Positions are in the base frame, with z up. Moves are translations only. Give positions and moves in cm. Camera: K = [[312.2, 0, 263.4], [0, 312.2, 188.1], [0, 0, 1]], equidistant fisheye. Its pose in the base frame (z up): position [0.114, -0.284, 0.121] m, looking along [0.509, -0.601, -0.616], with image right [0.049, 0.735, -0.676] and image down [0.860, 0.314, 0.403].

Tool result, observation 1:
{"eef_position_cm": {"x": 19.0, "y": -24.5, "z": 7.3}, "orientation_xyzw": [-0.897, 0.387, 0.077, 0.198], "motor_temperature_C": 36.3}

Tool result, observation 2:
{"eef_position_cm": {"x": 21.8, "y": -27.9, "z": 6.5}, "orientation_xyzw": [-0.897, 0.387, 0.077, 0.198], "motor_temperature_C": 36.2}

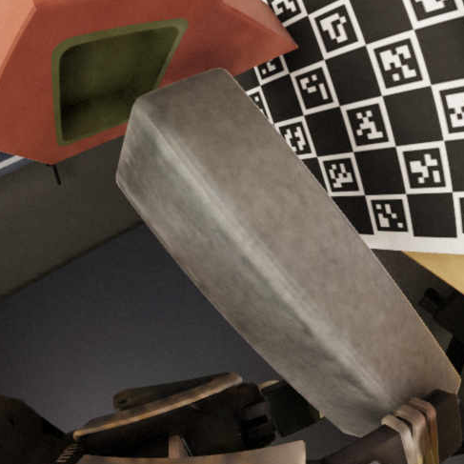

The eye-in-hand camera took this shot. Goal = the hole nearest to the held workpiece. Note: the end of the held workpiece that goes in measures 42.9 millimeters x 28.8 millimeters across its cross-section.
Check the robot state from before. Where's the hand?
{"x": 21.8, "y": -27.9, "z": 6.5}
